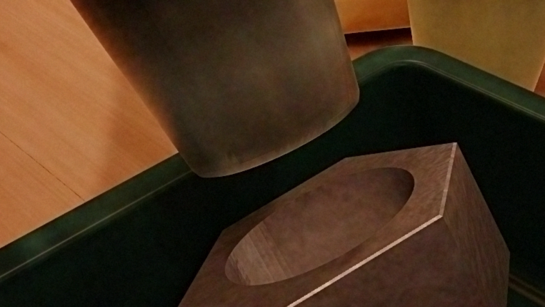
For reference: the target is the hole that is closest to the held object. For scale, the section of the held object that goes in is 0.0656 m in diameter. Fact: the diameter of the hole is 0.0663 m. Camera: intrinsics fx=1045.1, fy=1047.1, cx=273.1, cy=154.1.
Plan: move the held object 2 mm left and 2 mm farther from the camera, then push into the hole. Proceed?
No. Swing the held object's tail end 2.4° left and 2.8° closer to the camera, pivoting on its leading end. Then make that move, and guide it straight in.
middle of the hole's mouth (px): (317, 223)
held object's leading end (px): (278, 137)
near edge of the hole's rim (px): (336, 258)
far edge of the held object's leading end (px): (270, 122)
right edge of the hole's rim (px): (411, 173)
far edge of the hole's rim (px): (302, 194)
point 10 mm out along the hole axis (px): (303, 196)
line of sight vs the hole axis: 70.2°
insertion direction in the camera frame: [0.46, 0.85, 0.27]

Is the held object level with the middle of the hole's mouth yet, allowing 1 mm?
no
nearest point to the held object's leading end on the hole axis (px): (272, 138)
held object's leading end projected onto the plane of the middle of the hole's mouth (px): (324, 222)
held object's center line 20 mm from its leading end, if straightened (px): (248, 79)
